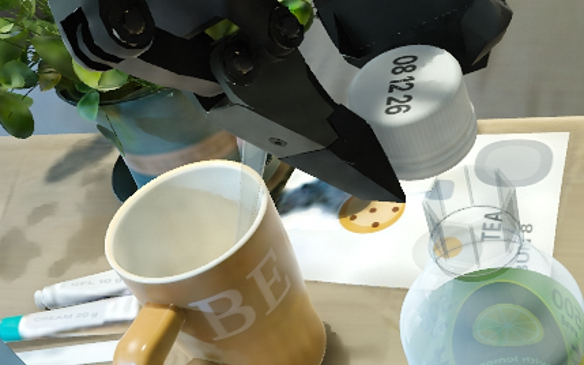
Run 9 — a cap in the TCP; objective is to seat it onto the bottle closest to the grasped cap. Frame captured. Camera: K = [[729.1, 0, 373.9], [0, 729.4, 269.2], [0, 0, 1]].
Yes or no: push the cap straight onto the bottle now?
No. Tilt the cap's back end 3.1° right and 6.0° away from the camera, pivoting on its lower end. Move the cap 9.5 mm right and 6.9 mm toward the camera. Then guide it straight on.
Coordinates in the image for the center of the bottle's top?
[467, 194]
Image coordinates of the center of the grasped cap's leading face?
[420, 139]
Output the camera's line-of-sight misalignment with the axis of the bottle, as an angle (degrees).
48.2
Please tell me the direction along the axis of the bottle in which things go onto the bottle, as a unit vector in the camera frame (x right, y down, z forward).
[0.23, 0.66, 0.71]
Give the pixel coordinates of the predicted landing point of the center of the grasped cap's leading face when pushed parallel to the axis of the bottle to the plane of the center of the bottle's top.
[432, 186]
